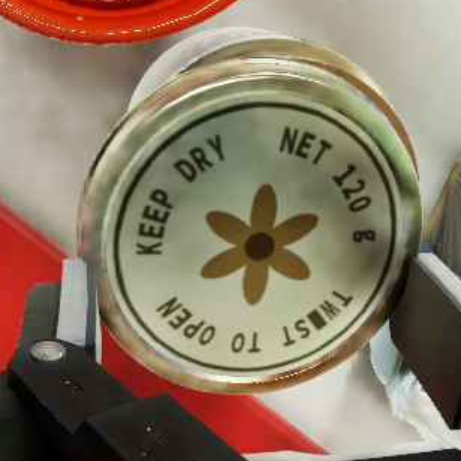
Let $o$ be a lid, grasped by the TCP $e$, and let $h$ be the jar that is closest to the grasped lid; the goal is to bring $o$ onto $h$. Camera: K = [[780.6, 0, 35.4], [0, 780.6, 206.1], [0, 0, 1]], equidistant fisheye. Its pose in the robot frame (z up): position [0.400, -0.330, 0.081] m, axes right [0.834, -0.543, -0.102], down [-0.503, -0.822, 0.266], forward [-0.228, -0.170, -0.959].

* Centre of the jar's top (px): [286, 204]
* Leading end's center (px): [251, 231]
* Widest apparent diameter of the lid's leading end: 344 px
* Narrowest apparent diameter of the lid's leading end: 315 px
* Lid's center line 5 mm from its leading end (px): [256, 240]
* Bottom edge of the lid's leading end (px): [234, 380]
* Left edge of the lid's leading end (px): [76, 229]
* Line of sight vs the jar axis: 19.4°
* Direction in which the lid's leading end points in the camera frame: [0.06, -0.35, 0.94]
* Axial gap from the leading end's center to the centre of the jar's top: 16.6 mm
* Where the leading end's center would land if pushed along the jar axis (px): [240, 209]
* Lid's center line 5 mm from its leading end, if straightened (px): [255, 238]

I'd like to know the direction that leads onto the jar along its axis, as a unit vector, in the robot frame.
[0.00, 0.00, -1.00]

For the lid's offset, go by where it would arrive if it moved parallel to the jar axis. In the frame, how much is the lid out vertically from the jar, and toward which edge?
1.7 mm, toward the bottom edge

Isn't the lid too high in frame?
No

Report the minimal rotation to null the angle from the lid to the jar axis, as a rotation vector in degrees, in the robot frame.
[-5, 1, 0]

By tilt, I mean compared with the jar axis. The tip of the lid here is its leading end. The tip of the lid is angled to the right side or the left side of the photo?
It is angled to the left side.

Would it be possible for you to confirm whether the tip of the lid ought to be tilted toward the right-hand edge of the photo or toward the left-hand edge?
It ought to be tilted toward the right-hand edge.

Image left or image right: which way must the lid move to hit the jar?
Image right

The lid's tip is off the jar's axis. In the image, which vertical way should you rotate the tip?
Down
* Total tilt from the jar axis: 5.4°
